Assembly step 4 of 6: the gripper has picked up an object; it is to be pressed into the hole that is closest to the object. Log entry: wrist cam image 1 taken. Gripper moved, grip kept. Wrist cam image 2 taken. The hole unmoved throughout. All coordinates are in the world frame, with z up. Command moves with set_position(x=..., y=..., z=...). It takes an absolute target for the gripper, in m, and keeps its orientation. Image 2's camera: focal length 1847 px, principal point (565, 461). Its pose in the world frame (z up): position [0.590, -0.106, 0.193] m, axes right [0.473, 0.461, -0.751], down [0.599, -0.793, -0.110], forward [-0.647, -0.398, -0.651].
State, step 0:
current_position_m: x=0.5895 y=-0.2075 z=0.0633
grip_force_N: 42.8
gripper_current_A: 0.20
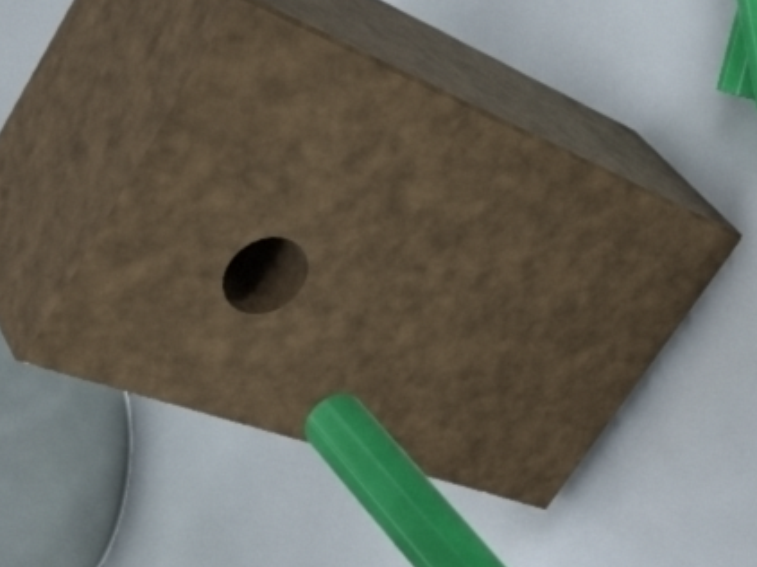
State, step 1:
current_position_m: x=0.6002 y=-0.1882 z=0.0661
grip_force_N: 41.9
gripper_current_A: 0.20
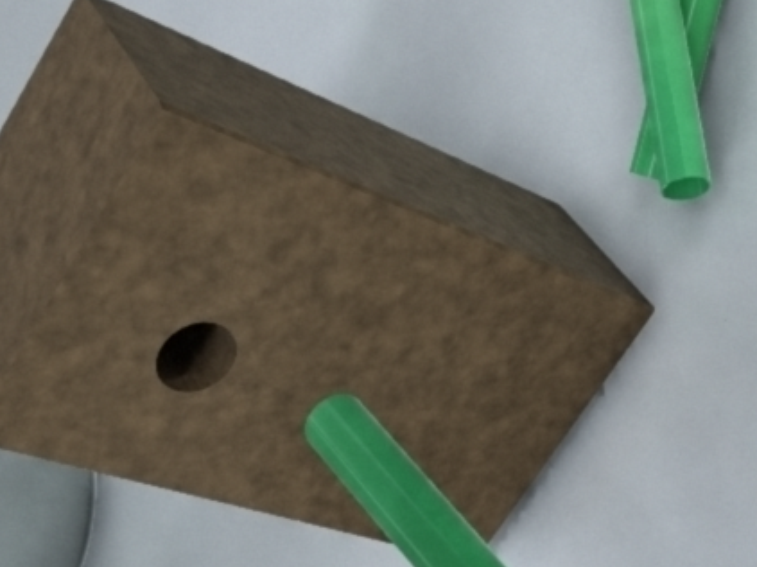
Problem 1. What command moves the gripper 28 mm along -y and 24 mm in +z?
set_position(x=0.6002, y=-0.2162, z=0.0901)
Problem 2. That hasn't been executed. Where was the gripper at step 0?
x=0.5895 y=-0.2075 z=0.0633
